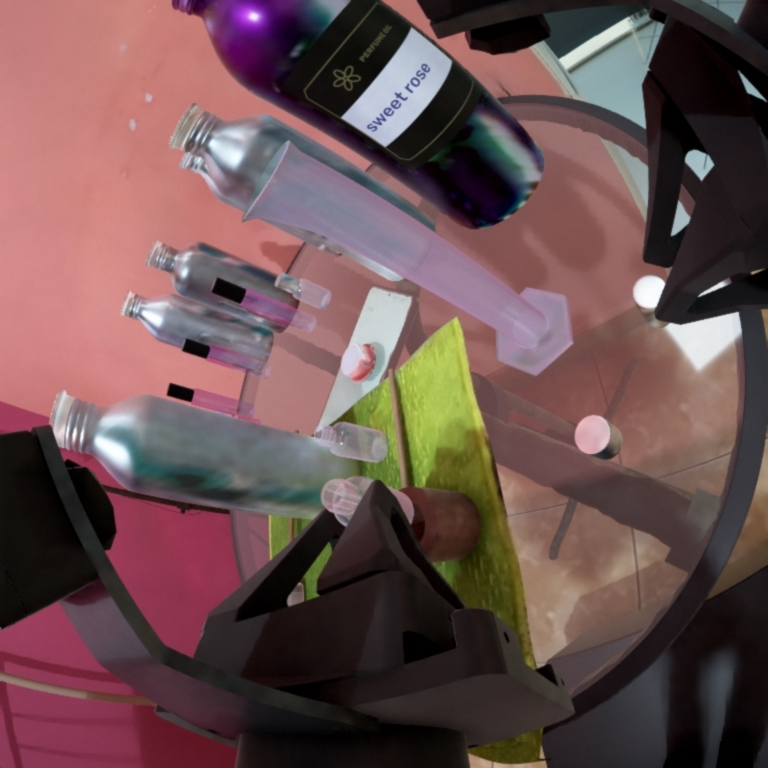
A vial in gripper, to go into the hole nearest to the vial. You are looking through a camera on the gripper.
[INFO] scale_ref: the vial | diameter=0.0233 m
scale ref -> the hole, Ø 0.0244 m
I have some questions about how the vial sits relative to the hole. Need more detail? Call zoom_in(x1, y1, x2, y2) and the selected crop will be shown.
zoom_in(240, 420, 430, 610)
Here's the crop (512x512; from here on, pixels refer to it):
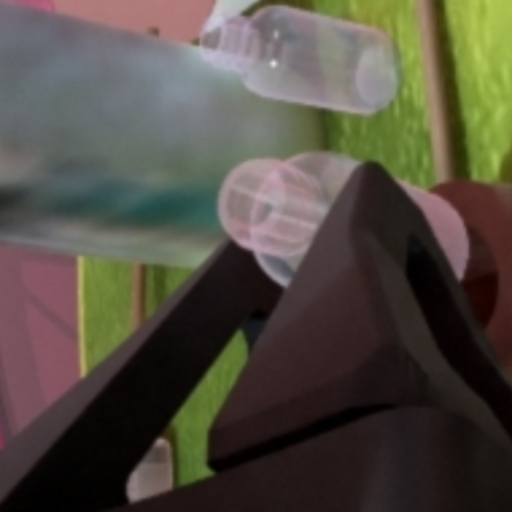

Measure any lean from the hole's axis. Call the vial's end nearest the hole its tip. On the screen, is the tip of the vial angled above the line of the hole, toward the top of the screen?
No

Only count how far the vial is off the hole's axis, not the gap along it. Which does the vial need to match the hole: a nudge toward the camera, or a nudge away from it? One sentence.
It needs a nudge toward the camera.

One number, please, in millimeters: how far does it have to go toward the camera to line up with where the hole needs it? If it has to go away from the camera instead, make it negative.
+2.7 mm

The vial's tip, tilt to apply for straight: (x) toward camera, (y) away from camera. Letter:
x

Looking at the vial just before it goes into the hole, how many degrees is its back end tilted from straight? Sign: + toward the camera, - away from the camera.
+19.9°

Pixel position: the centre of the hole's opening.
[450, 284]

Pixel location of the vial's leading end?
[415, 254]

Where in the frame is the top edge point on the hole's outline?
[453, 220]

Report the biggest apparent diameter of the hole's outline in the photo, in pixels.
127 px

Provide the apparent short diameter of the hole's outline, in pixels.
91 px

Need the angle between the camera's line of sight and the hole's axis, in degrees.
45.5°

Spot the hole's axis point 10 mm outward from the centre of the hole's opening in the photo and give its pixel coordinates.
[410, 283]

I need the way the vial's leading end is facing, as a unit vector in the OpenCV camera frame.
[0.48, 0.43, 0.76]

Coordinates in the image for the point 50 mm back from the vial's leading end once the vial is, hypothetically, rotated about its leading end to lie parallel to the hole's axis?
[178, 235]

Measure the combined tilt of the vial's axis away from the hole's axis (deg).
20.9°
